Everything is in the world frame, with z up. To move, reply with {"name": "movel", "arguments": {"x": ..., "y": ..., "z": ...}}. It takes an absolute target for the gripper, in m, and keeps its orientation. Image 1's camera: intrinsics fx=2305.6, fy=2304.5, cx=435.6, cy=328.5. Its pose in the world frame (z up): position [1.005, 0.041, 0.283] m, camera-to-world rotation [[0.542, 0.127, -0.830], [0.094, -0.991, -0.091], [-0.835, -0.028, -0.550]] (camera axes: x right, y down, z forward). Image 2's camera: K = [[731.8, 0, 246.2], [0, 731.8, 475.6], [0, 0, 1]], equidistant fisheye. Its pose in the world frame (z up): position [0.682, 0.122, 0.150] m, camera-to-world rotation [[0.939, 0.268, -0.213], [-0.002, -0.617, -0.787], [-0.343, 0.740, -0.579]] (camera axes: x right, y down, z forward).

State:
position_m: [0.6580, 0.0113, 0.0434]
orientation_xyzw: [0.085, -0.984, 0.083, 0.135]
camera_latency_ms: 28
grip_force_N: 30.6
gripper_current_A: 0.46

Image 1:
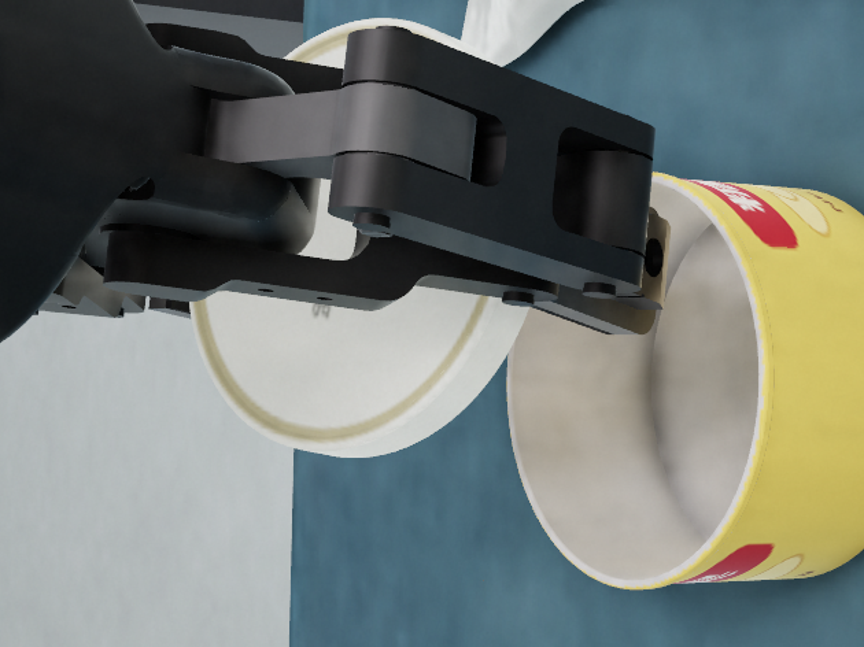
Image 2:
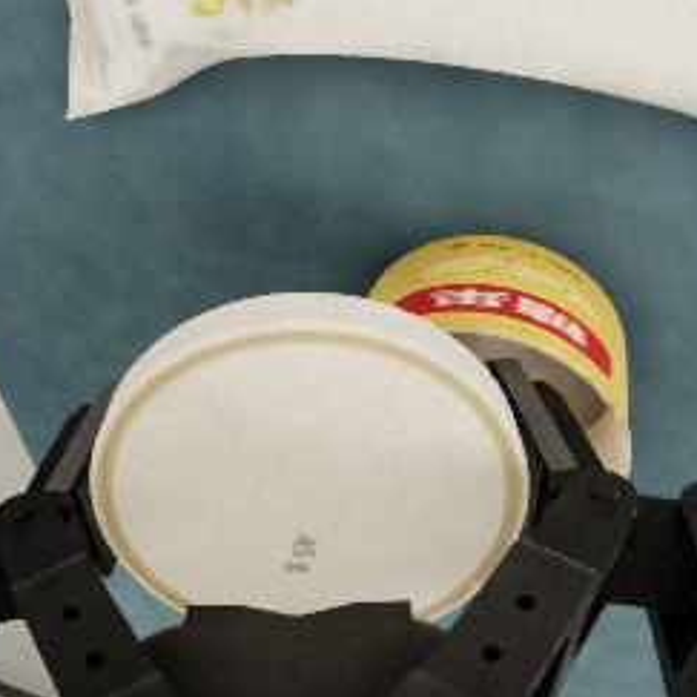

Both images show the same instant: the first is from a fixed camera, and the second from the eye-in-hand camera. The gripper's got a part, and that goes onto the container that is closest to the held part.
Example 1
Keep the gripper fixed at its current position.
{"name": "movel", "arguments": {"x": 0.6580, "y": 0.0113, "z": 0.0434}}
